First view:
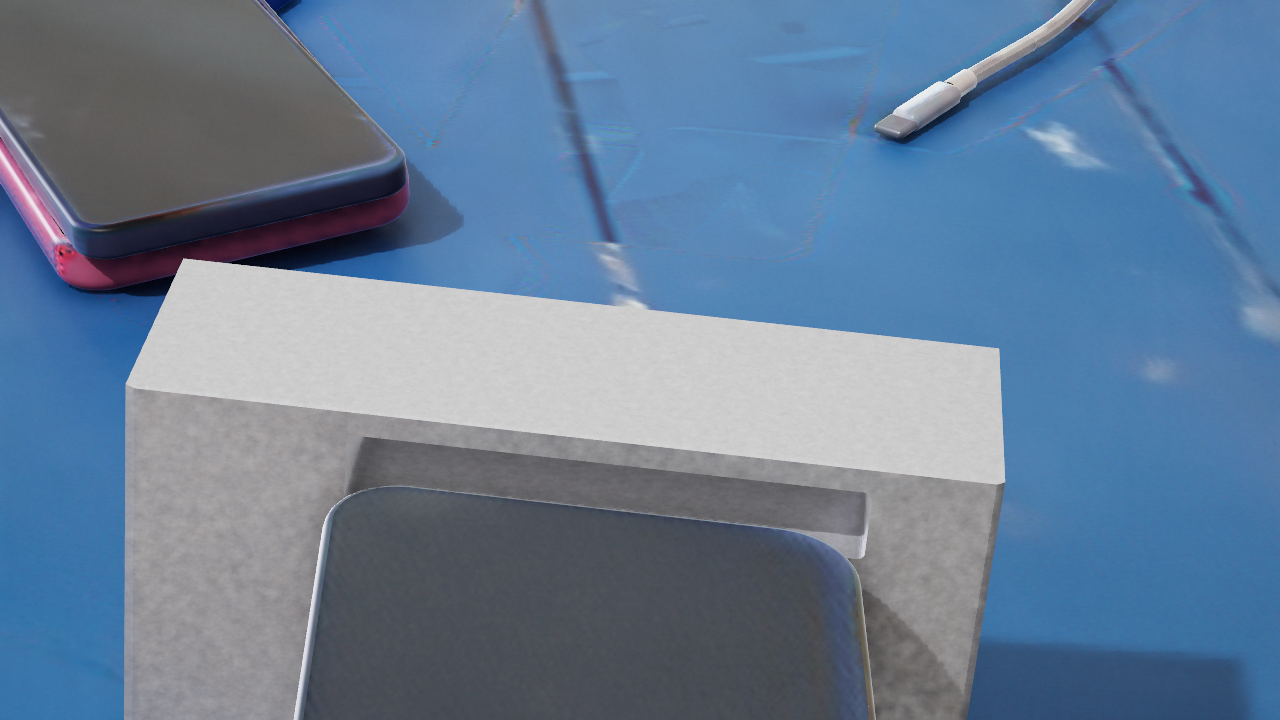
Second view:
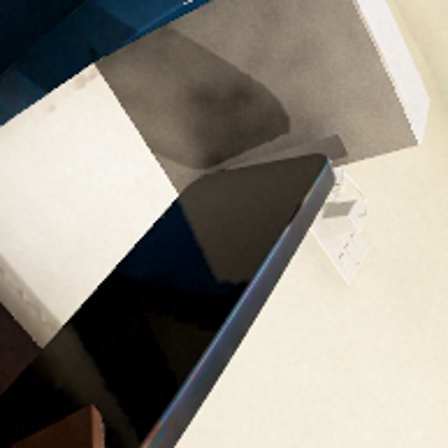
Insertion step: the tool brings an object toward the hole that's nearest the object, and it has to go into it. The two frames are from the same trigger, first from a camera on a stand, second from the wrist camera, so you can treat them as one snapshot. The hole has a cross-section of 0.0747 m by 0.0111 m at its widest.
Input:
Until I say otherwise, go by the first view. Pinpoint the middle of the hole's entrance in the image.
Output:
(606, 497)
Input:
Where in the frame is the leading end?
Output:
(590, 534)
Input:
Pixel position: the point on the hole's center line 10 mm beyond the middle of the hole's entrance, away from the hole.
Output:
(599, 534)
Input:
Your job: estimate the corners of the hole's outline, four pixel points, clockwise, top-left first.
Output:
(346, 434), (873, 493), (863, 559), (343, 501)
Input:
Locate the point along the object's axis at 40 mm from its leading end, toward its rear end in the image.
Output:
(587, 706)
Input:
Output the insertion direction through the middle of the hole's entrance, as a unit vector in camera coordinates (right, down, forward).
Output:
[0.08, -0.47, 0.88]
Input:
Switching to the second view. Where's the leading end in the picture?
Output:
(265, 172)
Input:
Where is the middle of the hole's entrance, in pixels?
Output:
(269, 166)
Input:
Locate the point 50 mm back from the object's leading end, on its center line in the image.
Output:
(211, 243)
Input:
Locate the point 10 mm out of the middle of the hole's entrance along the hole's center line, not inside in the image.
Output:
(262, 178)
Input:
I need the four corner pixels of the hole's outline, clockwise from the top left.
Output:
(199, 176), (338, 133), (348, 155), (210, 194)
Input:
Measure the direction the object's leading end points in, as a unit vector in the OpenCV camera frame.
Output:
[0.50, -0.57, 0.65]
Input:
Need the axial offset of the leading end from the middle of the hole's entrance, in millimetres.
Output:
8 mm
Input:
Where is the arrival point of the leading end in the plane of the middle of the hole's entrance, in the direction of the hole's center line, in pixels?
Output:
(270, 163)
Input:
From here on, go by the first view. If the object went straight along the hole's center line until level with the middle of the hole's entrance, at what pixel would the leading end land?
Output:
(595, 505)
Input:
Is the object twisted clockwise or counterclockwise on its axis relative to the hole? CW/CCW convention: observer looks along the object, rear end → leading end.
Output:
clockwise
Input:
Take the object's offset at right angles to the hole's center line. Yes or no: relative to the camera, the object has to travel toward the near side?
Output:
Yes
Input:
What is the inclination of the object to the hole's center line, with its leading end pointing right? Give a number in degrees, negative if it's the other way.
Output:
-5
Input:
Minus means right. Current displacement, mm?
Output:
1 mm
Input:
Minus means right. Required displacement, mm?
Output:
-1 mm
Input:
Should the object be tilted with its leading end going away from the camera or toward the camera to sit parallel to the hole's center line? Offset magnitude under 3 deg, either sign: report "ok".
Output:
ok
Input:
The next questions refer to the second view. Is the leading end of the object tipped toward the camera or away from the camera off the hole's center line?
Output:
toward
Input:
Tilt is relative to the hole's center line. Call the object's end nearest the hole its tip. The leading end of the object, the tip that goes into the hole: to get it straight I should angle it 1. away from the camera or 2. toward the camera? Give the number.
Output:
1
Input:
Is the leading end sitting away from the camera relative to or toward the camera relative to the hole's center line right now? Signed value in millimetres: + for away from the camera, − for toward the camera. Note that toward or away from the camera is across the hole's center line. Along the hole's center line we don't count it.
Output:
-2
